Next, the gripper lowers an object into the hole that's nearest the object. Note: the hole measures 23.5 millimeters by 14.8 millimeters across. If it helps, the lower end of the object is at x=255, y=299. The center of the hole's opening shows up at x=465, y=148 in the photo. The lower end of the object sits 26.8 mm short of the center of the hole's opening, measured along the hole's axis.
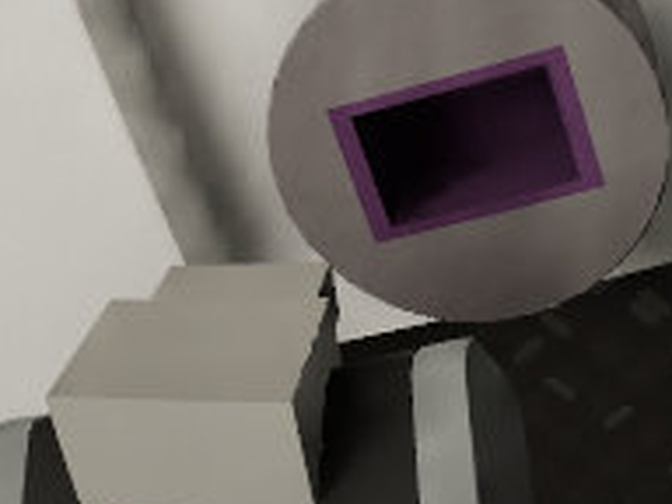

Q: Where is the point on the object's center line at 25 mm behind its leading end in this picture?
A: x=182, y=454
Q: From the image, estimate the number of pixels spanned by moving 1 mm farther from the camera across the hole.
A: 7.9
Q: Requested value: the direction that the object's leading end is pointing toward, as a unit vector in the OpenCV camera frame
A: [0.13, -0.28, 0.95]
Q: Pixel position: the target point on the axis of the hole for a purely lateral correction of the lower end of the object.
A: x=442, y=257
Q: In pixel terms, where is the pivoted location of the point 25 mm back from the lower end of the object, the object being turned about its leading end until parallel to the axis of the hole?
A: x=182, y=448
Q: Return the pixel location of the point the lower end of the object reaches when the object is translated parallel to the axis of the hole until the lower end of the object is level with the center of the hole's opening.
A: x=310, y=188
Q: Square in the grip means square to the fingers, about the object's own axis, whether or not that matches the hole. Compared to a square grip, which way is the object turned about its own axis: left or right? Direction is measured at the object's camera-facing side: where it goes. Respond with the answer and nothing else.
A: right
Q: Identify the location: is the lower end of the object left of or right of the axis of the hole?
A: left
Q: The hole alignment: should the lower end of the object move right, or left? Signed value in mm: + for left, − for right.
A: -15.5
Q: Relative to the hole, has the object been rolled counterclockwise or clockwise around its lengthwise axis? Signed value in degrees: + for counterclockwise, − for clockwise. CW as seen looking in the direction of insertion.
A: -12
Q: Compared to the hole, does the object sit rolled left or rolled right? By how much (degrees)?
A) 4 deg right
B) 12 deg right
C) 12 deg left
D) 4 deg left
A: B
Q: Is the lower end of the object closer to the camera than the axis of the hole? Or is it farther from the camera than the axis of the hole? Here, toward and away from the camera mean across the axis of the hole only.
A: farther
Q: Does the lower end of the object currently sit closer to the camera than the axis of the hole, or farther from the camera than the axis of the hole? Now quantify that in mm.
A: farther, 11.7 mm
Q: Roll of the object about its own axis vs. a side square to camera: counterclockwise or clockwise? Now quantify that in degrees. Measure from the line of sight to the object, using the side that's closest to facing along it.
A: counterclockwise, 31 deg
